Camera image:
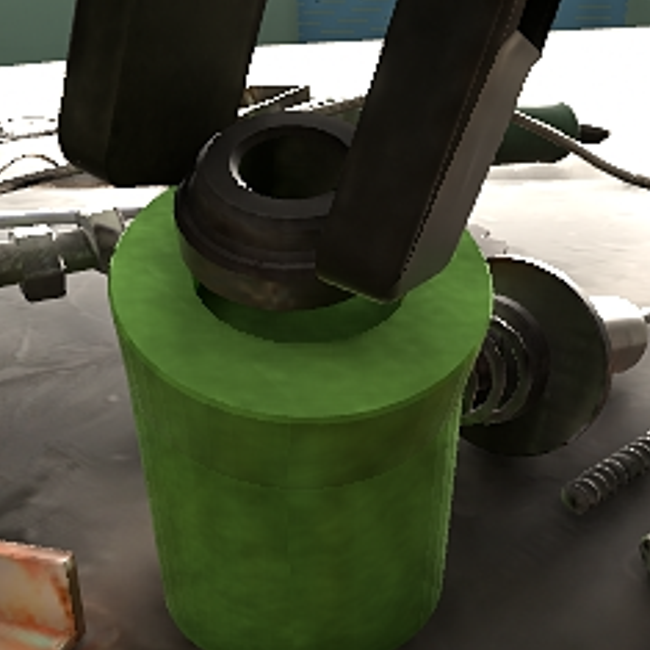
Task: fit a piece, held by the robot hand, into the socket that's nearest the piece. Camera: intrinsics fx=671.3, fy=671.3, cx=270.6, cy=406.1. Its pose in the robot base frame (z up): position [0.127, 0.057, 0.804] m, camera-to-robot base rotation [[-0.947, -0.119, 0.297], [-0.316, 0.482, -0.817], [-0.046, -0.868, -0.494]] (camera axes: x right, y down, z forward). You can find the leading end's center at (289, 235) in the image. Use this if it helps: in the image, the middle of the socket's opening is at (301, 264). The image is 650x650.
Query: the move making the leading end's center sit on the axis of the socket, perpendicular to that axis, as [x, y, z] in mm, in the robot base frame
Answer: [-1.7, 0.2, -0.4]
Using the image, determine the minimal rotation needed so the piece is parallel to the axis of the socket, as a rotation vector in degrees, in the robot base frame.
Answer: [3, -1, 1]
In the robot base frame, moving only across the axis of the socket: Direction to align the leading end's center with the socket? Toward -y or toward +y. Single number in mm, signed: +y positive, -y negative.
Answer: 0.2
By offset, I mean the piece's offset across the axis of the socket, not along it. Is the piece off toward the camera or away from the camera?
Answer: away from the camera
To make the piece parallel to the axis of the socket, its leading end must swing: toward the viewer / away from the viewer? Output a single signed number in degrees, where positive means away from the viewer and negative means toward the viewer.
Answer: -3
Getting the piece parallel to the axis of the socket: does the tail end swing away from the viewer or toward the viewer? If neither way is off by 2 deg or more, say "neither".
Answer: away
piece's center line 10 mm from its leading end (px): (291, 161)
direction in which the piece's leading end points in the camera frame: [0.01, 0.56, 0.83]
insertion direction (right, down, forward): [-0.02, 0.60, 0.80]
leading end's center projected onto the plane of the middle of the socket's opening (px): (288, 259)
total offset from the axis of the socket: 1.7 mm
